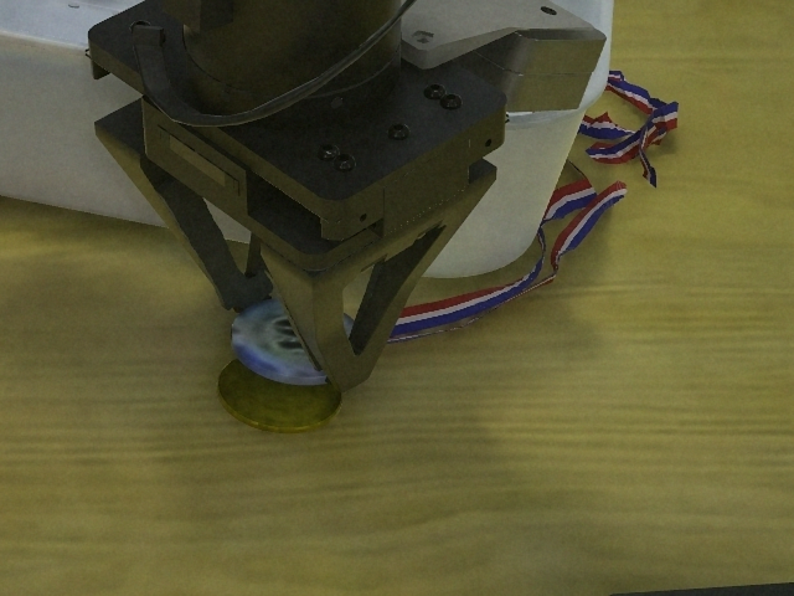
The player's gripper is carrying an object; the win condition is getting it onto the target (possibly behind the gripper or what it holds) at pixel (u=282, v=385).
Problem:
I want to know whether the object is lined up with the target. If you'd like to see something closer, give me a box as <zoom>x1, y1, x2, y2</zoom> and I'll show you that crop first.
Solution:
<zoom>110, 220, 410, 520</zoom>
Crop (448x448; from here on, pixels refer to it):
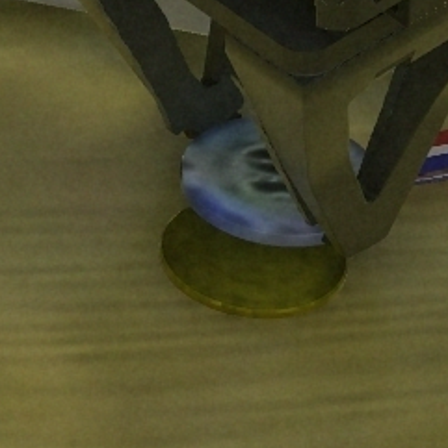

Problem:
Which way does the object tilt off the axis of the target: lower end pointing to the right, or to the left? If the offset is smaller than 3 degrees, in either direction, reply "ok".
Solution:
ok

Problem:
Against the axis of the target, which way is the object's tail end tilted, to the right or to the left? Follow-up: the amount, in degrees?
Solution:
Left, 1 degree

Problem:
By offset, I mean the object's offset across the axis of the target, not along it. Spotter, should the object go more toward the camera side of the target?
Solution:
Yes
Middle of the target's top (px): [257, 247]
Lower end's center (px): [280, 186]
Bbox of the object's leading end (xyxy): [179, 127, 380, 248]
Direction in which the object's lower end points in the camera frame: [-0.13, 0.81, 0.57]
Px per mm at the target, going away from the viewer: 3.1
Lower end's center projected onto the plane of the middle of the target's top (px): [279, 191]
